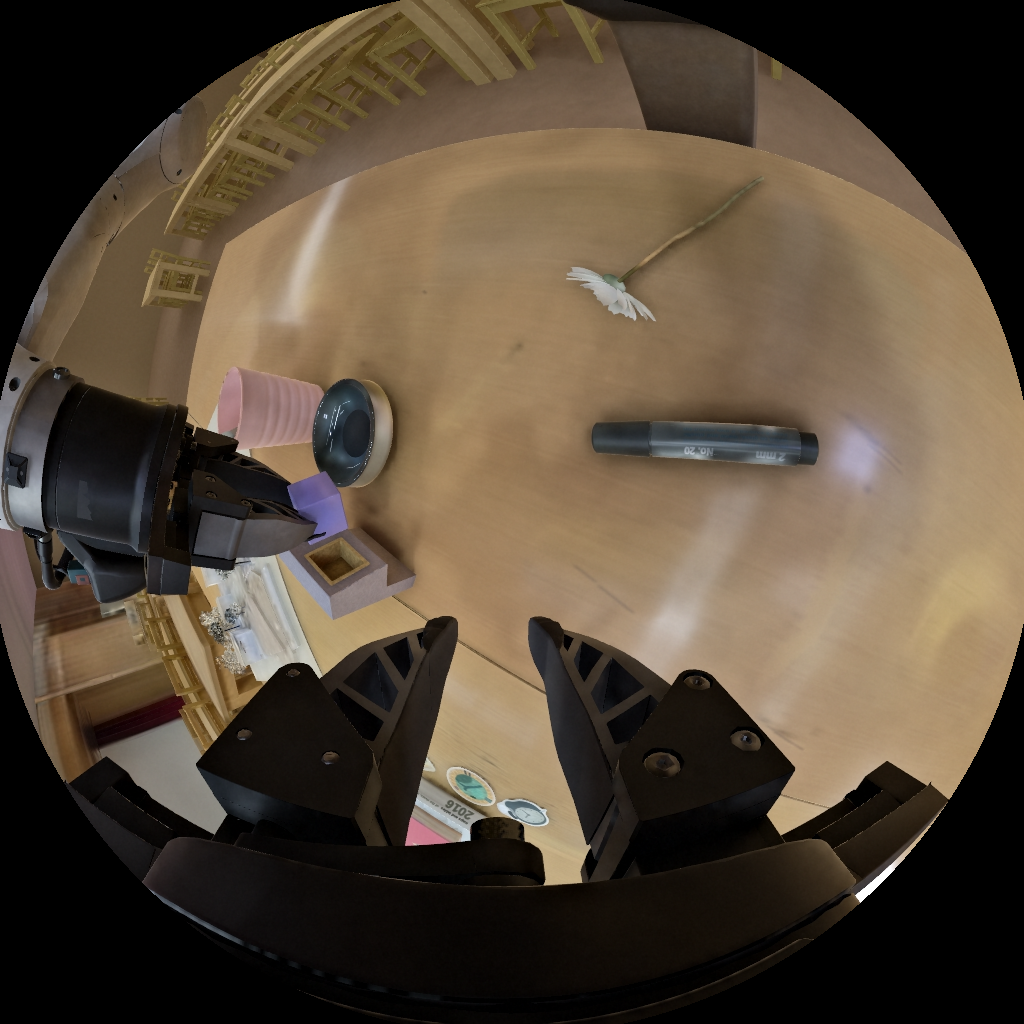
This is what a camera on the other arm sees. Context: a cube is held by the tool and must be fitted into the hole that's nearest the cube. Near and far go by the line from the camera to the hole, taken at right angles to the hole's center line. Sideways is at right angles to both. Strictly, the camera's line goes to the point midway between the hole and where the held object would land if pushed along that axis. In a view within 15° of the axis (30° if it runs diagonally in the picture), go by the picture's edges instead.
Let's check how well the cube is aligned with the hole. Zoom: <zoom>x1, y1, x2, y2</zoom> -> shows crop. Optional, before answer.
<zoom>250, 470, 400, 620</zoom>
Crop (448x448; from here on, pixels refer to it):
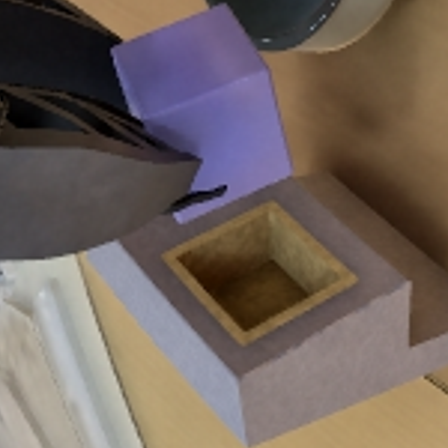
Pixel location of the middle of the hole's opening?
(258, 268)
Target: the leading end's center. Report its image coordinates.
(216, 161)
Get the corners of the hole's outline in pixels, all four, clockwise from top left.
(175, 257), (270, 210), (343, 278), (244, 333)
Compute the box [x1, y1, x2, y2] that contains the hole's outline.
[175, 210, 343, 333]
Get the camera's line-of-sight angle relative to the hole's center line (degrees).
46 degrees
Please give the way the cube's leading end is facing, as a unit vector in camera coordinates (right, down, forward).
[-0.11, 0.76, 0.64]
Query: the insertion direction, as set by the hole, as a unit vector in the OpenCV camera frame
[-0.26, 0.81, 0.53]
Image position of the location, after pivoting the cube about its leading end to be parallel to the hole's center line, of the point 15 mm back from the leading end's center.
(213, 105)
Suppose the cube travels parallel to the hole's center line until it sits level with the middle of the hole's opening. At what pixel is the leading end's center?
(226, 282)
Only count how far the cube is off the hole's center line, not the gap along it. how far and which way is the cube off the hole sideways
8.2 mm left
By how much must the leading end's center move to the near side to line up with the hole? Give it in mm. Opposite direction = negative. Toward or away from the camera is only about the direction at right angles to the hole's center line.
-4.1
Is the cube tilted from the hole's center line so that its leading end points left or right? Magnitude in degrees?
Right, 11 degrees
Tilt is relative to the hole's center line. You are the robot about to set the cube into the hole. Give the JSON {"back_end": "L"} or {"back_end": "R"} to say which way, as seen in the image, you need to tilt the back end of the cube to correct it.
{"back_end": "R"}
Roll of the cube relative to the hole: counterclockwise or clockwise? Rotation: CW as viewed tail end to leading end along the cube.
Clockwise
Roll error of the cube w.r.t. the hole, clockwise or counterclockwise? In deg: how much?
Clockwise, 13 degrees
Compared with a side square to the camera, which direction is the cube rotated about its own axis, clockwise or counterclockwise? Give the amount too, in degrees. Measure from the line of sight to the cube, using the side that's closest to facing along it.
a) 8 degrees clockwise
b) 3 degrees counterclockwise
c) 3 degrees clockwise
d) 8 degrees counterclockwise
d
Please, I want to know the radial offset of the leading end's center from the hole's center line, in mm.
9.2 mm
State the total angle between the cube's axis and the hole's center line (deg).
11 degrees
